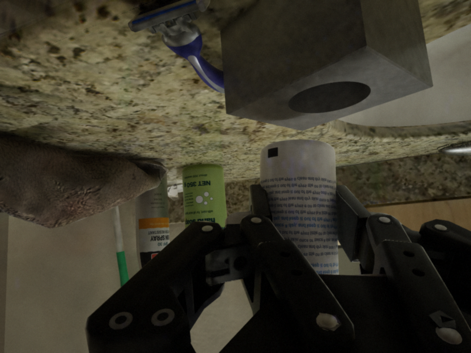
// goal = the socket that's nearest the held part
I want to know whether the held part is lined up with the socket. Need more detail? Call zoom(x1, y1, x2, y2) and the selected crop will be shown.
zoom(190, 20, 440, 270)
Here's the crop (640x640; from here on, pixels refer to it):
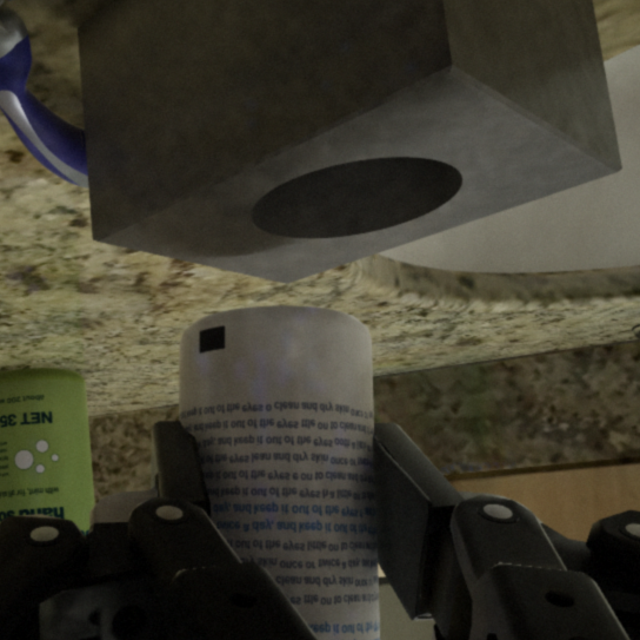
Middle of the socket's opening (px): (353, 202)
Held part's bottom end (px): (273, 325)
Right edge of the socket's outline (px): (461, 185)
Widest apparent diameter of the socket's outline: 214 px
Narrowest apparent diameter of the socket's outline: 72 px
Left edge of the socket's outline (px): (251, 218)
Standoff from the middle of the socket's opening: 19 mm
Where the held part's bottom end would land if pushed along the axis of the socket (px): (263, 234)
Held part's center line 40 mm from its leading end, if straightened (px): (294, 527)
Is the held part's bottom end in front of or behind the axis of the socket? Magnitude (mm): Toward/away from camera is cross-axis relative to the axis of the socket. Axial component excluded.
Behind, 10 mm
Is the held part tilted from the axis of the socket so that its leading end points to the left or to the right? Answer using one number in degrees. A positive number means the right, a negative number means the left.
5
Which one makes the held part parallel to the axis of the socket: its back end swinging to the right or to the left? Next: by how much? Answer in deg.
Right, 5 degrees
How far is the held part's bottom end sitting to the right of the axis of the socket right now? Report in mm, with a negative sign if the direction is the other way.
-18
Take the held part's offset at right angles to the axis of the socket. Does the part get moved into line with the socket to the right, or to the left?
right
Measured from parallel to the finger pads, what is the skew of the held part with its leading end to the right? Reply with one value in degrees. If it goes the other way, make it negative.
1
